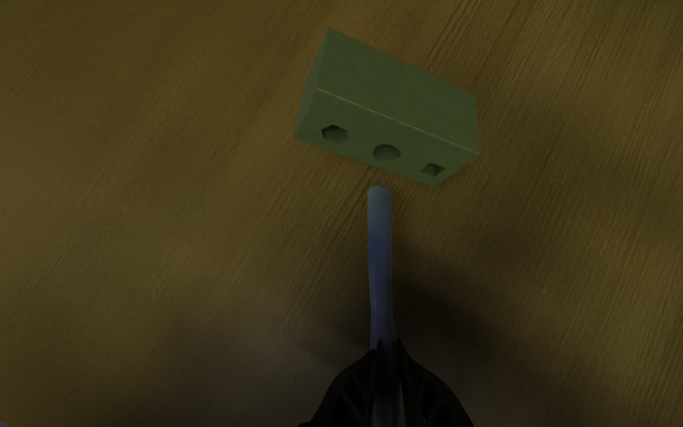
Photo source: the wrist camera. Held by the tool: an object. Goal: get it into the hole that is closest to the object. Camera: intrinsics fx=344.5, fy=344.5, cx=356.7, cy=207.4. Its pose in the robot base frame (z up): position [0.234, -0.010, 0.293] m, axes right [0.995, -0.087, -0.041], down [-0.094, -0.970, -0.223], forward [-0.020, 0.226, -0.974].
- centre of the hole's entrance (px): [386, 153]
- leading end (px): [378, 188]
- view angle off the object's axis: 60°
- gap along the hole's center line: 1.95 cm
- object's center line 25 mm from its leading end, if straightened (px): [376, 225]
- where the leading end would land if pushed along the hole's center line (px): [380, 162]

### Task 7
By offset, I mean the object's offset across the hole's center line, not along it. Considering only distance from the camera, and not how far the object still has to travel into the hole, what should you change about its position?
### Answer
Move it closer to the camera

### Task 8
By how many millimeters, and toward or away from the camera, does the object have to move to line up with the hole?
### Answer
10.1 mm toward the camera.

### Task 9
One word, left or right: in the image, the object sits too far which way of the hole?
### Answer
left

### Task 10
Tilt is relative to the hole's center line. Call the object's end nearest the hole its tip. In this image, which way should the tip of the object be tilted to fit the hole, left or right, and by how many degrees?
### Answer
Right, 5 degrees

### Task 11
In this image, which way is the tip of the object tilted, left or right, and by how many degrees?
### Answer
Left, 5 degrees

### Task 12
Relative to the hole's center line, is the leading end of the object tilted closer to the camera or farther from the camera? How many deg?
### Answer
1° closer

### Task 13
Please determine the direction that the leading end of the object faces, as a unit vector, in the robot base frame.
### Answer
[0.08, 0.97, -0.24]

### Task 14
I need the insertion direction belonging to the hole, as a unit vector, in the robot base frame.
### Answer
[0.16, 0.95, -0.25]

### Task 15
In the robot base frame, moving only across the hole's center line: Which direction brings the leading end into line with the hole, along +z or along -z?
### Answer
+z
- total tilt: 5°
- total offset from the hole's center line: 1.06 cm
